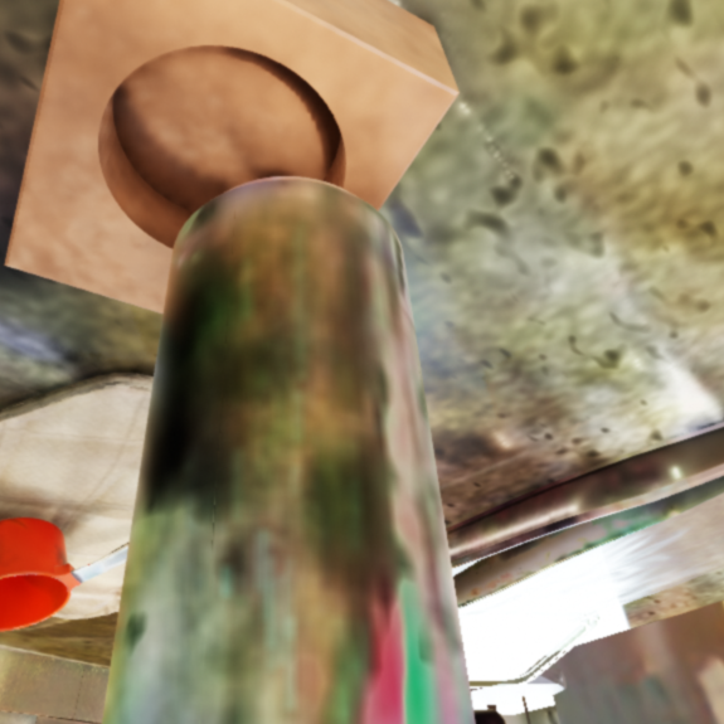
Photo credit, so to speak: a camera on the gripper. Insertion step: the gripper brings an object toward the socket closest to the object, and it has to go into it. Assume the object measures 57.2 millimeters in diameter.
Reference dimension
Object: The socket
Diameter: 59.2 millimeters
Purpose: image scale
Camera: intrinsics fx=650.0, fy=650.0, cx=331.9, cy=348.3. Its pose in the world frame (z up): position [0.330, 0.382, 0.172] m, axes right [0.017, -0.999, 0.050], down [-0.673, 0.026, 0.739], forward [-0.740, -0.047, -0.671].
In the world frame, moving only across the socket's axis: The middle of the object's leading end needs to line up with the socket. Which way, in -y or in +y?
+y
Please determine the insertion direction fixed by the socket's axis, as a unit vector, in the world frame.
[0.00, 0.00, -1.00]
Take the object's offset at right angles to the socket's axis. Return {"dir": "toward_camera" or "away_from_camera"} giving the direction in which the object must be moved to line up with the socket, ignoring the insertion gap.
{"dir": "toward_camera"}
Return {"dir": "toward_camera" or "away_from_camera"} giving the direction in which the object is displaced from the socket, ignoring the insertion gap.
{"dir": "away_from_camera"}
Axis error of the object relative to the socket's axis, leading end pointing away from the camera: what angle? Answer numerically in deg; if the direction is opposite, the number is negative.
-5
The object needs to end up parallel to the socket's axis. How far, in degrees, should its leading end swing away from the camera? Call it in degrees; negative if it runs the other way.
+5
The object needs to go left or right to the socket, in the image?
Left
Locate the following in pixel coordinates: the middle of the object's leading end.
(289,253)
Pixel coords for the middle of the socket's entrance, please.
(224,168)
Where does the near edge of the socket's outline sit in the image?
(224,45)
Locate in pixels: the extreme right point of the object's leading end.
(386,259)
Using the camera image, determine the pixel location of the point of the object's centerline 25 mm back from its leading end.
(289,329)
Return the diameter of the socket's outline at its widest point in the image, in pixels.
251
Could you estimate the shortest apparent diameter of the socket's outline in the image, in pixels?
213
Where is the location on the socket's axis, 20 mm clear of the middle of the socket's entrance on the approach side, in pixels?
(219,218)
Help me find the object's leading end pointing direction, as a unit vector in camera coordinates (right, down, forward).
[-0.04, -0.80, 0.60]
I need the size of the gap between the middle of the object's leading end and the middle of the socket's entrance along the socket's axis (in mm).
10.1
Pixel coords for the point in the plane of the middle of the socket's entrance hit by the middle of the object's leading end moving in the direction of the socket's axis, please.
(288,229)
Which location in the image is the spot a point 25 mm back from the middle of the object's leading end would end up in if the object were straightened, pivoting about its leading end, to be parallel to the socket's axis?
(289,323)
